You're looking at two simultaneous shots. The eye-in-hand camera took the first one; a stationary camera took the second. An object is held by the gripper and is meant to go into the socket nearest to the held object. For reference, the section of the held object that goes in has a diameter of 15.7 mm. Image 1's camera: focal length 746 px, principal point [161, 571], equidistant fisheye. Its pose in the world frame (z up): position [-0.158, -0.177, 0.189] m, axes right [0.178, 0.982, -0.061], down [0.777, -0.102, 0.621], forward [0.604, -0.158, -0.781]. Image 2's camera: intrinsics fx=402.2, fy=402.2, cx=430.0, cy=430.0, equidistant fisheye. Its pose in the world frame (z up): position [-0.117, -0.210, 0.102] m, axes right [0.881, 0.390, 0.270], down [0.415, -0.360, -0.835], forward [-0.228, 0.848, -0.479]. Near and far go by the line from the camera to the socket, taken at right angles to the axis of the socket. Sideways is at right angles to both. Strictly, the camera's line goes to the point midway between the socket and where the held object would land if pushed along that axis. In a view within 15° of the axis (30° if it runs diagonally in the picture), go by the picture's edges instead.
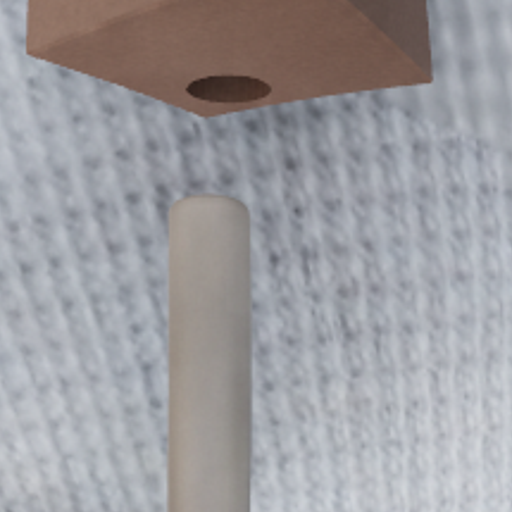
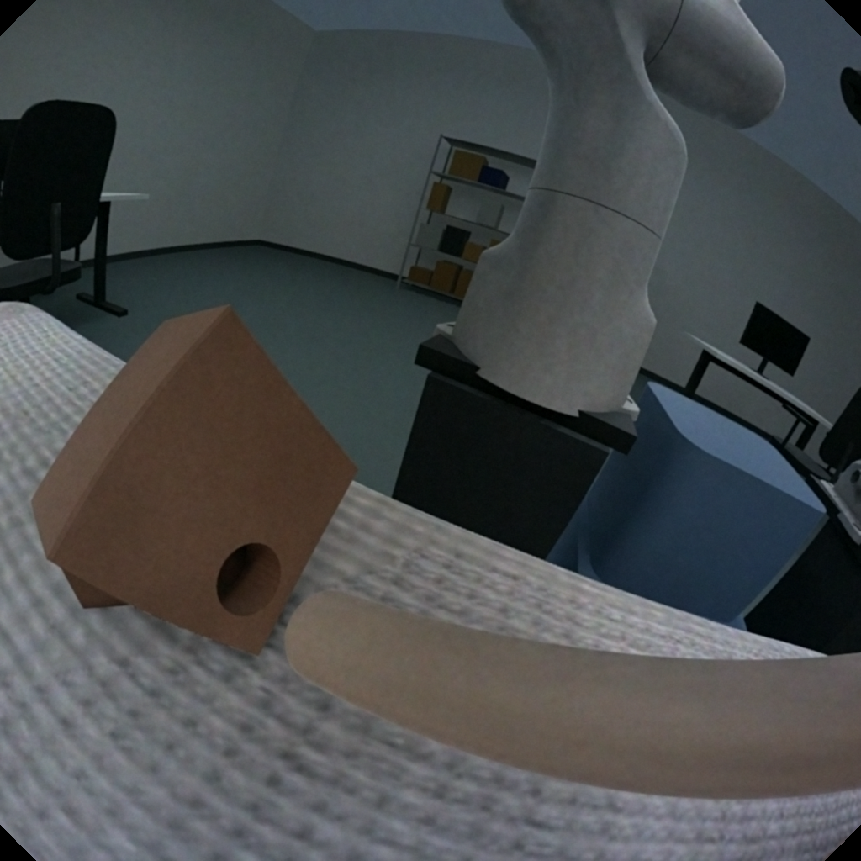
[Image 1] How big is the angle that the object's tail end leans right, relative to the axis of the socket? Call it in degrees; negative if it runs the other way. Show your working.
Leading end at [209, 203]
50 mm back along its center line: [209, 461]
If it were straight, that would be at [210, 459]
The difference has a component of 0.4 px left
At about 5.27 px/mm, that's 0.4 / 5.27 = 0.1 mm
Its tail end leans asin(0.1 / 50) = 0° that way
Answer: 0
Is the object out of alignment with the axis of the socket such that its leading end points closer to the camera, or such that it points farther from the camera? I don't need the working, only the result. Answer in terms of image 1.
Farther
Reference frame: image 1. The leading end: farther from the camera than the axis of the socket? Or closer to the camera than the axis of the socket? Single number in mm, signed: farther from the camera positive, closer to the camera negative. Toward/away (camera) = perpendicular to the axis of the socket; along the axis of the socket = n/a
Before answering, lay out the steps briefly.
Image 1: leading end at [209, 203], socket at [229, 89]
Image 2: leading end at [316, 632], socket at [250, 580]
Let g be the gap along the axis, d the offset away from image 1's camera, and s the offset to the right in image 1
s ≈ -4.3 mm
In image 1 it looks 22.4 mm out along the axis: 0.94 g + 0.35 d + 0.01 s = 22.4
In image 2 it looks 1.7 mm across the axis (down is positive): 0.51 d - 0.86 s = 1.7
Solving: g = 25.3 mm, d = -3.9 mm
Answer: -3.9
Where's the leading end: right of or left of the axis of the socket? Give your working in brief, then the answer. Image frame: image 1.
Leading end at [209, 203], socket at [229, 89]
Gap along the axis ≈ 25.3 mm
Pushed straight in, it lands at [207, 83]
Its miss has a component of 21.9 px left
Scale that way ≈ 5.13 px/mm
Offset = 21.9 / 5.13 = 4.3 mm
Answer: Left
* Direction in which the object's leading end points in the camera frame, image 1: [0.00, -0.99, -0.14]
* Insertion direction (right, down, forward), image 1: [-0.01, -0.96, -0.29]
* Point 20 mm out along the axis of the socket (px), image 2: [316, 620]
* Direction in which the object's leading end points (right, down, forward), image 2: [-0.84, 0.02, 0.54]
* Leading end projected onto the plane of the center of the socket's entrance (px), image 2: [229, 576]
